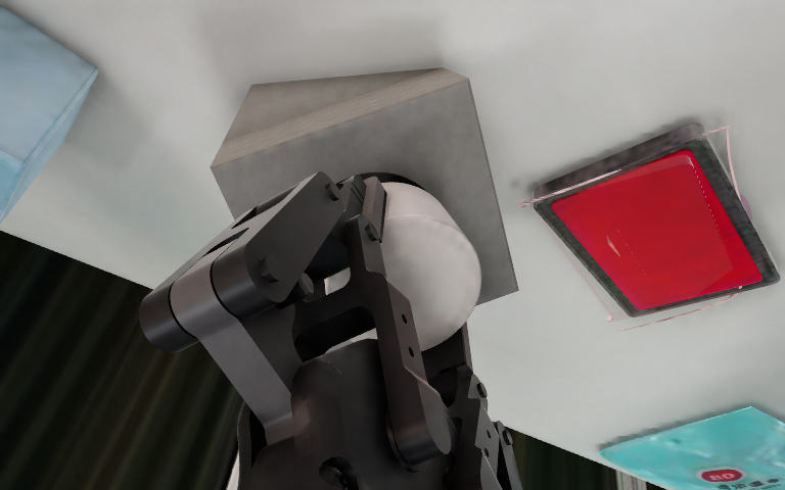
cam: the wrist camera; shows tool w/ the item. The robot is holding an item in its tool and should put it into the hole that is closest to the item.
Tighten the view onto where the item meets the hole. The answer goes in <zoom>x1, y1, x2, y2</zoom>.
<zoom>210, 70, 540, 400</zoom>
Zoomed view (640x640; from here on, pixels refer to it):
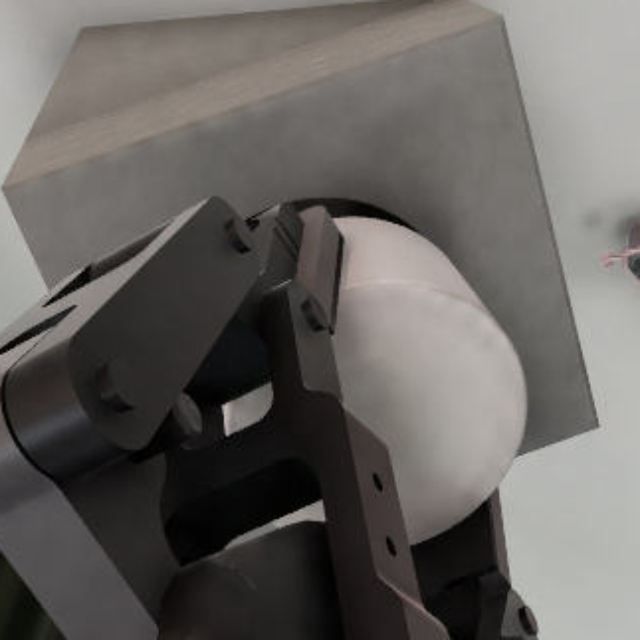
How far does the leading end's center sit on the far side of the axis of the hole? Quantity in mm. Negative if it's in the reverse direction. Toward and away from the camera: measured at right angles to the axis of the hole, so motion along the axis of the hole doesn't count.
+2
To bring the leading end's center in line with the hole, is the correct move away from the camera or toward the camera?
Toward
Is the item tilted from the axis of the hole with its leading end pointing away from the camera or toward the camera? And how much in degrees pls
Toward, 1 deg
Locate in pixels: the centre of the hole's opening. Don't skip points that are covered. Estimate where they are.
[320, 334]
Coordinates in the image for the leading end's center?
[345, 341]
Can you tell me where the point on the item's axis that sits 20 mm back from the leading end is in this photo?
[363, 383]
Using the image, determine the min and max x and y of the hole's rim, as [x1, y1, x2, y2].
[177, 197, 457, 458]
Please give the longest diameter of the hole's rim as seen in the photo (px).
283 px
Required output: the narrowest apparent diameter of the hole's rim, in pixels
257 px
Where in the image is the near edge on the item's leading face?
[302, 224]
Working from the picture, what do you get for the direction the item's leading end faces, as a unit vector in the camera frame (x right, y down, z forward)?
[-0.18, -0.40, 0.90]
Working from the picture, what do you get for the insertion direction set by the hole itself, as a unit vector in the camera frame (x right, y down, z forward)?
[-0.16, -0.39, 0.91]
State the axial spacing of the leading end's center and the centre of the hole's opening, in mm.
3 mm
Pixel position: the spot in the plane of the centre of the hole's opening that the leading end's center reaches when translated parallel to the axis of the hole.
[343, 334]
